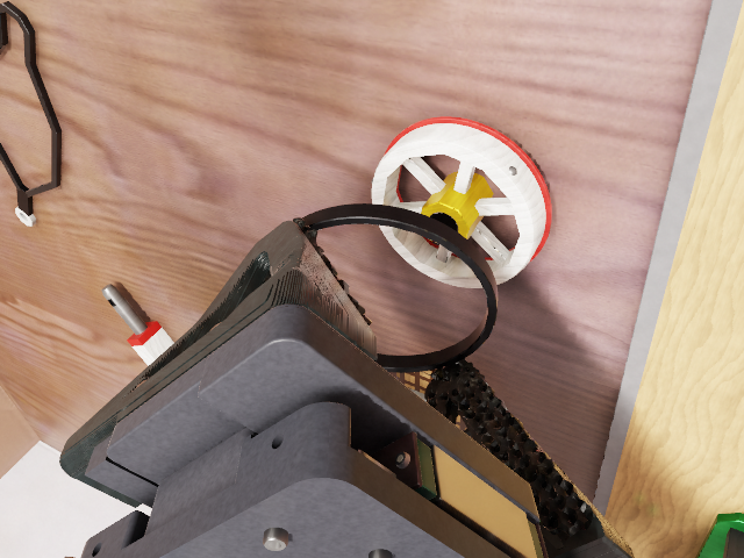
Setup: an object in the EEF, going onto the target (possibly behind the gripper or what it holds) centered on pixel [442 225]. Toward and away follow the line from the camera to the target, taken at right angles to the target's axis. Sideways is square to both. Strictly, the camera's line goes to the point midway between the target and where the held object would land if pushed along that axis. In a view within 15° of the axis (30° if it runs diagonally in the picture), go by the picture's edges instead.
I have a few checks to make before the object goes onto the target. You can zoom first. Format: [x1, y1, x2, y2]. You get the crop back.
[180, 110, 550, 480]
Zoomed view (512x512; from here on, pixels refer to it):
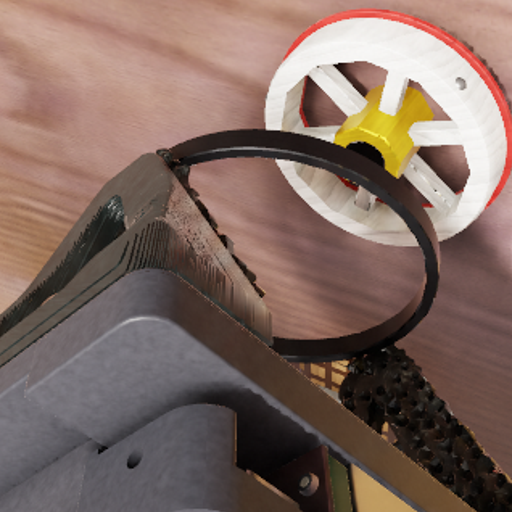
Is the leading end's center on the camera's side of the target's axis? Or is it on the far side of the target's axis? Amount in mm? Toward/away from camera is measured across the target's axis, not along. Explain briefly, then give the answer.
Leading end at [278, 249], target at [363, 159]
Gap along the axis ≈ 44.8 mm
Pushed straight on, it lands at [360, 141]
Its miss has a component of 12.4 px towards the camera
Scale that way ≈ 2.82 px/mm
Offset = 12.4 / 2.82 = 4.4 mm
=> Camera's side, 4.4 mm
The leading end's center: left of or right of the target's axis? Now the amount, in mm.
Left, 3.4 mm
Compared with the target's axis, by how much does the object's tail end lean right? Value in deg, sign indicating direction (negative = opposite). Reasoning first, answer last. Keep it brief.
Leading end at [278, 249]
10 mm back along its center line: [271, 283]
If it were straight, that would be at [256, 278]
The difference has a component of 14.6 px right
At about 4.56 px/mm, that's 14.6 / 4.56 = 3.2 mm
Its tail end leans asin(3.2 / 10) = 19° that way, so its leading end points left
=> 19
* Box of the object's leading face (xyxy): [124, 128, 439, 344]
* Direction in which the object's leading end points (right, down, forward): [0.17, -0.73, 0.66]
